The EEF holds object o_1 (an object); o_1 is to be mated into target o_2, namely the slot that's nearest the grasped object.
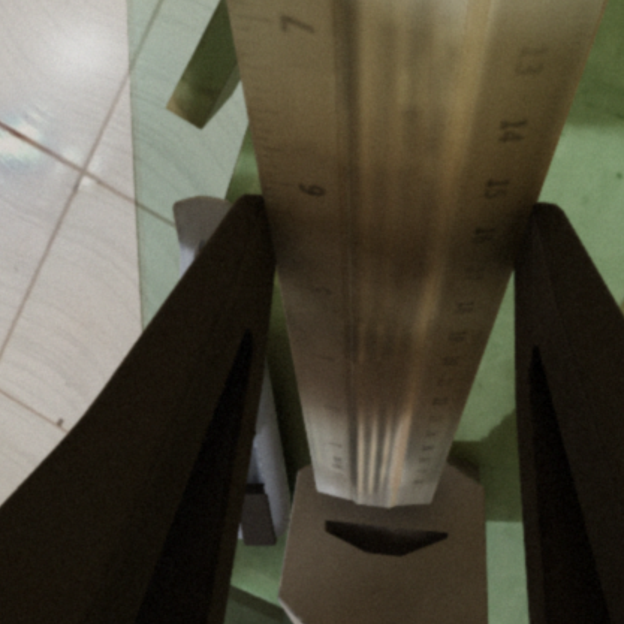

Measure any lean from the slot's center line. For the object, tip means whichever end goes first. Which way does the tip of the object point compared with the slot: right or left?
Left

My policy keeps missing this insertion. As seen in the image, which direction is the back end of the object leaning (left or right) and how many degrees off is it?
Right, 4 degrees

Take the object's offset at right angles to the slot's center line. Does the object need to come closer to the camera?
Yes.

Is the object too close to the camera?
No.

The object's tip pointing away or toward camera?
away

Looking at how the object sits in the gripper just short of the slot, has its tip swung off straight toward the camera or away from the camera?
Its tip has swung 8° away from the camera.
